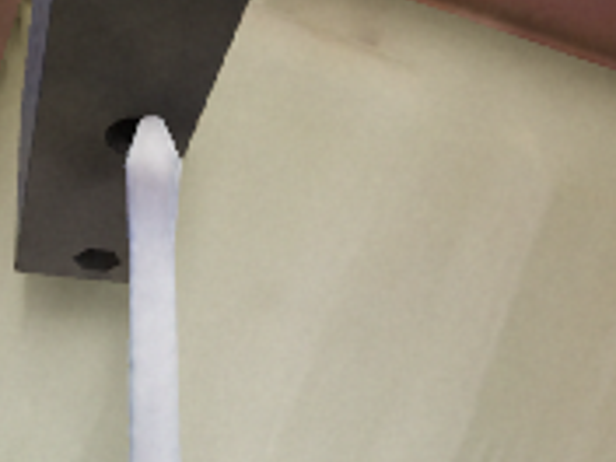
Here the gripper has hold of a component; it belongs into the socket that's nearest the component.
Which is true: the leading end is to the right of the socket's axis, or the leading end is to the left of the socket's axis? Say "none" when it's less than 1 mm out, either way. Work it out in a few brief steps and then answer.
Leading end at [151, 124], socket at [136, 137]
Gap along the axis ≈ 2.4 mm
Pushed straight in, it lands at [151, 111]
Its miss has a component of 15.0 px to the right
Scale that way ≈ 6.08 px/mm
Offset = 15.0 / 6.08 = 2.5 mm
Final answer: right
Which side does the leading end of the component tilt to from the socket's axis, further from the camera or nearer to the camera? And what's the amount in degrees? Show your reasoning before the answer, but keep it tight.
Leading end at [151, 124]
50 mm back along its center line: [153, 412]
If it were straight, that would be at [153, 421]
The difference has a component of 8.2 px nearer to the camera
At about 2.21 px/mm, that's 8.2 / 2.21 = 3.7 mm
Its back end leans asin(3.7 / 50) = 4° that way, so its leading end points further from the camera
Final answer: 4° further
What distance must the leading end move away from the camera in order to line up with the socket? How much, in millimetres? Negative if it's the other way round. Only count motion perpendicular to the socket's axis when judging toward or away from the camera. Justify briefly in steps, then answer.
Leading end at [151, 124], socket at [136, 137]
Gap along the axis ≈ 2.4 mm
Pushed straight in, it lands at [151, 111]
Its miss has a component of 26.6 px nearer to the camera
Scale that way ≈ 3.89 px/mm
Offset = 26.6 / 3.89 = 6.8 mm
Final answer: 6.8
